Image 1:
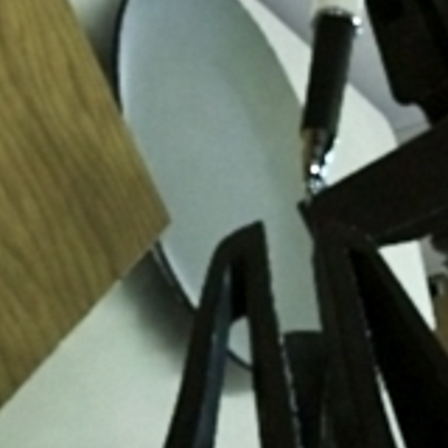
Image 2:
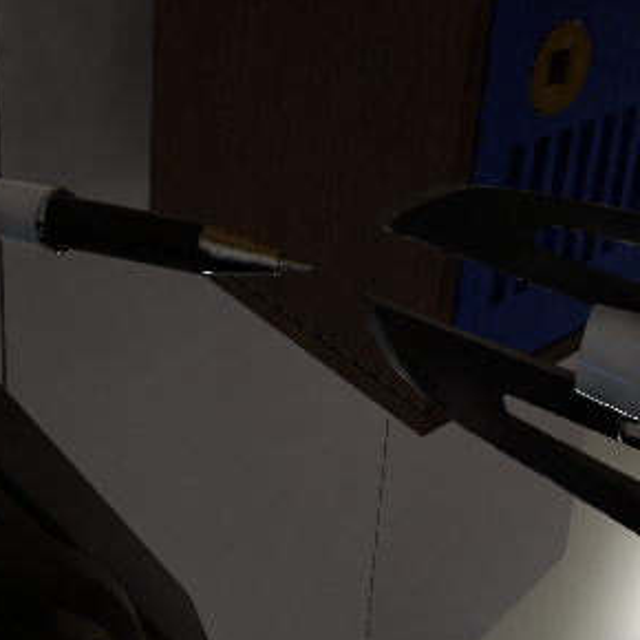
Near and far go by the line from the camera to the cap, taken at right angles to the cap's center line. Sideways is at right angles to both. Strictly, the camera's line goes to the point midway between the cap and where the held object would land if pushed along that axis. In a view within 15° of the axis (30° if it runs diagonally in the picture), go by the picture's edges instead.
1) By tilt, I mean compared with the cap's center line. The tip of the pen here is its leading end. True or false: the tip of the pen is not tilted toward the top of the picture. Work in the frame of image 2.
False
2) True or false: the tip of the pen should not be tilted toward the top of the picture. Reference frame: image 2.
True
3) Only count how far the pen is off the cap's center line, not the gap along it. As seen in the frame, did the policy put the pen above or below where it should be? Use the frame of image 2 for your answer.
Below
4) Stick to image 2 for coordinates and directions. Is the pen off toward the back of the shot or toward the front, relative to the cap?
Toward the front
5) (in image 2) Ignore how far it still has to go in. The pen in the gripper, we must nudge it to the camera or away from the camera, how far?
Away from the camera, 3.7 mm.
